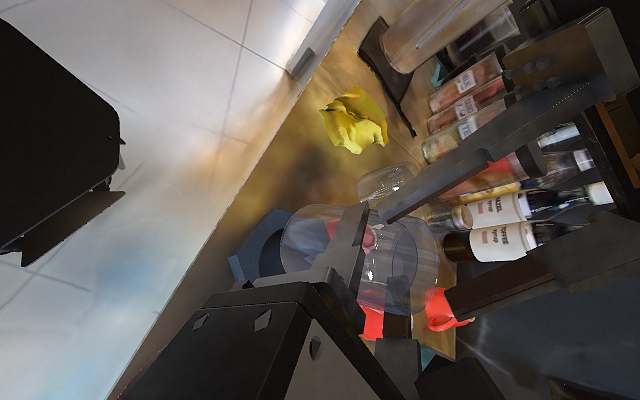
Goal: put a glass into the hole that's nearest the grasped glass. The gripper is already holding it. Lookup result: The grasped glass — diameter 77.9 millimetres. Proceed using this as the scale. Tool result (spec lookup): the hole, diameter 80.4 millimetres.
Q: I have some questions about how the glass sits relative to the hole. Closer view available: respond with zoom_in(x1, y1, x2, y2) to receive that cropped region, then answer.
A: zoom_in(190, 90, 470, 370)
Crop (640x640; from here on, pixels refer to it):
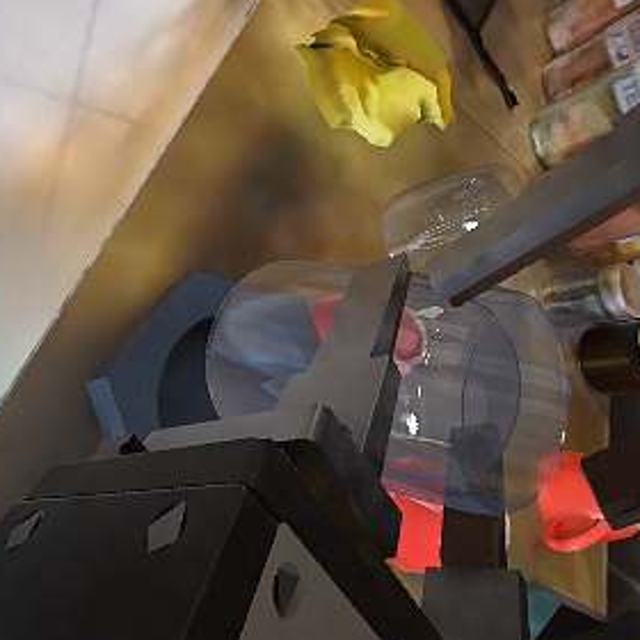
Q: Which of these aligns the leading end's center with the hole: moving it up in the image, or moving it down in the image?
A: down
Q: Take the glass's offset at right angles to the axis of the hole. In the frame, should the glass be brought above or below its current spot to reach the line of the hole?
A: Below
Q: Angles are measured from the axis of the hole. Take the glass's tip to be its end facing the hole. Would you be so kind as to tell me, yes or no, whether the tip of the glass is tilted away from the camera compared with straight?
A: No
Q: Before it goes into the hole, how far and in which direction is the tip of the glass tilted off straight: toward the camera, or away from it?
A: 2.4° toward the camera
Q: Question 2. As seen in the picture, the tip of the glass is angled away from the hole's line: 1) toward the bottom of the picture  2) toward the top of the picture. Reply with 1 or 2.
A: 2
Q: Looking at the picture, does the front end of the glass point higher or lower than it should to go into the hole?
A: higher
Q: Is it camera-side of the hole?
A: No.
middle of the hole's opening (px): (242, 395)
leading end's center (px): (287, 353)
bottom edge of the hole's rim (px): (252, 488)
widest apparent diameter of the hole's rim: 180 px
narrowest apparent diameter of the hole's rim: 155 px
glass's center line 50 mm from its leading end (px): (372, 370)
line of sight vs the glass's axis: 36.4 deg
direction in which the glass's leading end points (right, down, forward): [-0.60, 0.04, 0.80]
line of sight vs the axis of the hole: 27.3 deg
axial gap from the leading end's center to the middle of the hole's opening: 35.5 mm
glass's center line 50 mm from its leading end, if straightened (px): (364, 338)
